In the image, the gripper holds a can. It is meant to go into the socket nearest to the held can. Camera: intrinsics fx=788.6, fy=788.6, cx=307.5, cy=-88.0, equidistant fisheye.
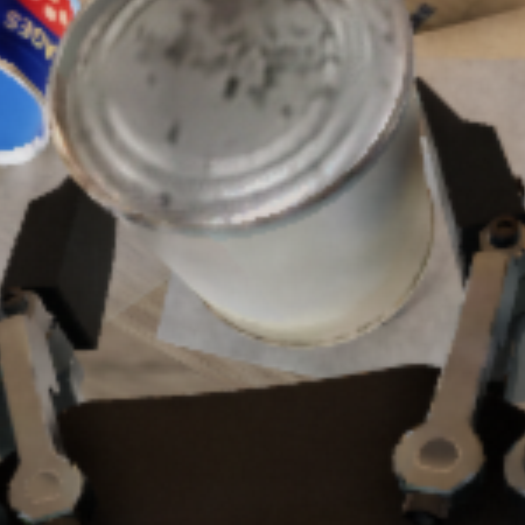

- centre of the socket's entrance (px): (344,222)
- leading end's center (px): (306,229)
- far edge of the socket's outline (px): (255,174)
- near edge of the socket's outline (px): (445,272)
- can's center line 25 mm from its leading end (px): (292,197)
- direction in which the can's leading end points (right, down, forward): [0.16, 0.68, 0.71]

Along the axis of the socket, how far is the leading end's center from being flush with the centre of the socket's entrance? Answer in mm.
Unclear at this size: roughly 11 to 38 mm. A closer look would help.
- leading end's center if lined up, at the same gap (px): (309,202)
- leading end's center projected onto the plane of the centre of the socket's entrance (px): (341,246)

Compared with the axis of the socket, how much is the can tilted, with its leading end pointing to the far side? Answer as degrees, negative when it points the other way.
7

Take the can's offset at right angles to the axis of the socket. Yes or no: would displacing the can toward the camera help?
No

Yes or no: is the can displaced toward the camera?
Yes

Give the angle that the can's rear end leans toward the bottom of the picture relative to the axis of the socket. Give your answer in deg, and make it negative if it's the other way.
-14

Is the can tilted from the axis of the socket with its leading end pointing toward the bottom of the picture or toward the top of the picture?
down
